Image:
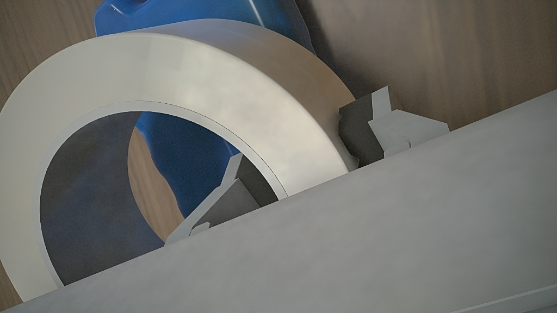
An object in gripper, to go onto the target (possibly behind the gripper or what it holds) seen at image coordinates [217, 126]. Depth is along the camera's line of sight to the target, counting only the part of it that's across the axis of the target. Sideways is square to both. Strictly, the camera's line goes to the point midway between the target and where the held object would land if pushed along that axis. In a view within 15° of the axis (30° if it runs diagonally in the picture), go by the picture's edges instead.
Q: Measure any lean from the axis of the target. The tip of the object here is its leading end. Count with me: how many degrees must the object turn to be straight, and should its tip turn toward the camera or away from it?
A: 9 degrees, toward the camera.

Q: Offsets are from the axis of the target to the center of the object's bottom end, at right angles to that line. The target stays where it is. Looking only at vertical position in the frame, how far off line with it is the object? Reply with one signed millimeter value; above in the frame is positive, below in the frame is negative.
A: -18.2 mm

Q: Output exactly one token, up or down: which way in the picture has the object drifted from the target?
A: down

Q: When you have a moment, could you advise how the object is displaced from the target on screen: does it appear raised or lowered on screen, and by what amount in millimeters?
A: Lowered, 18.2 mm
